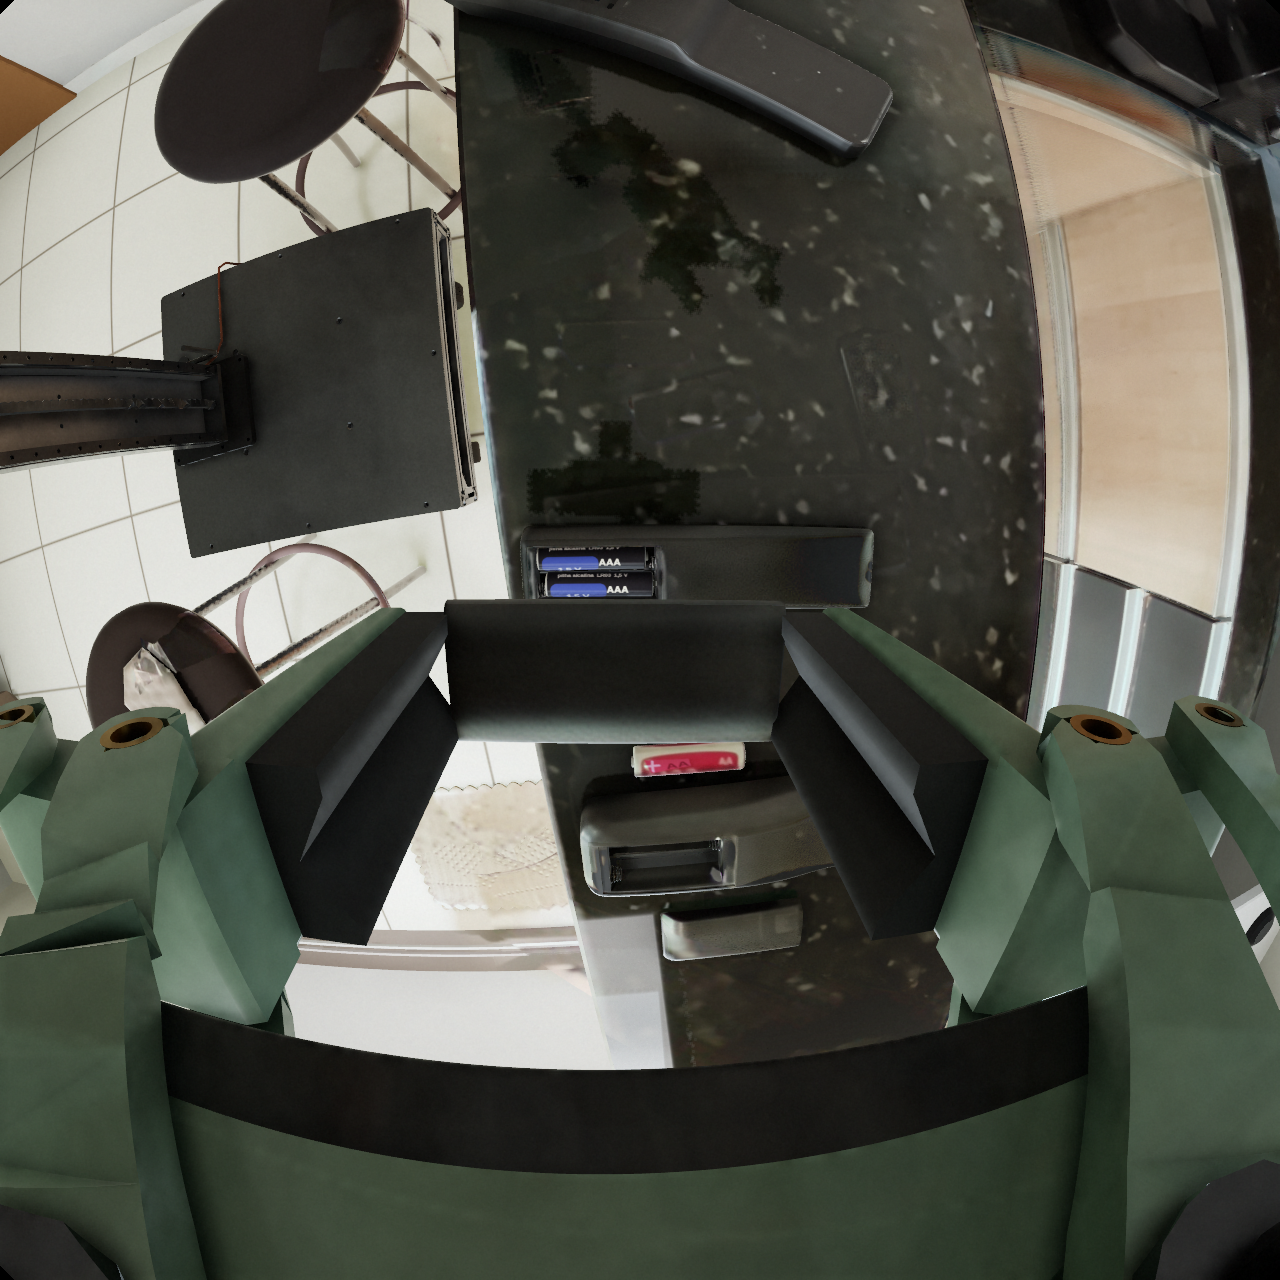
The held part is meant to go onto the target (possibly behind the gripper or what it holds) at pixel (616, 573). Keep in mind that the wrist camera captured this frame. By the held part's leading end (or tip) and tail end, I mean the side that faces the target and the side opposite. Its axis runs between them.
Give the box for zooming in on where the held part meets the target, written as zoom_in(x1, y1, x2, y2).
zoom_in(310, 370, 850, 910)
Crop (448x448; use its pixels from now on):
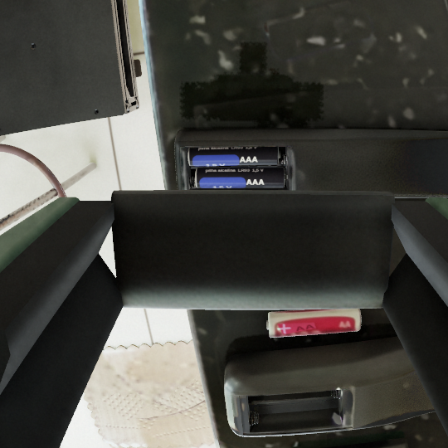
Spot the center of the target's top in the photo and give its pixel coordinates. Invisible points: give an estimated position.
(254, 169)
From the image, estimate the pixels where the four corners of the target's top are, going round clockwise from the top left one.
(173, 140), (334, 139), (332, 197), (176, 199)
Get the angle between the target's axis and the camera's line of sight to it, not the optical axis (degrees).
12°
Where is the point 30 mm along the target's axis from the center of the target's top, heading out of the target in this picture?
(254, 184)
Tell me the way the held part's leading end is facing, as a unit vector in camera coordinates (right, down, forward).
[-0.04, -0.30, 0.95]
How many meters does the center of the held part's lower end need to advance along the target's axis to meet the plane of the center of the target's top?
Unclear when looking along the axis: probably 0.1270 to 0.1520 m. A side view would settle it.
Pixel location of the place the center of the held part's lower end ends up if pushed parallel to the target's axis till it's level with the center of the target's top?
(251, 138)
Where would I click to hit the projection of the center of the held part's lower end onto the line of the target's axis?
(258, 318)
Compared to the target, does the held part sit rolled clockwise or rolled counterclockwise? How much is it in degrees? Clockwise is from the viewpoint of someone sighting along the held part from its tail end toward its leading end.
clockwise, 1°
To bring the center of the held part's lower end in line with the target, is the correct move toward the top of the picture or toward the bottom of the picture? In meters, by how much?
down, 0.0148 m
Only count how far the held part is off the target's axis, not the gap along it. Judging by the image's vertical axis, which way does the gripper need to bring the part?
Down
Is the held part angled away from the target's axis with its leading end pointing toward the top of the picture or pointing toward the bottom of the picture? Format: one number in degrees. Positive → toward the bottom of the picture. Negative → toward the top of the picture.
+1
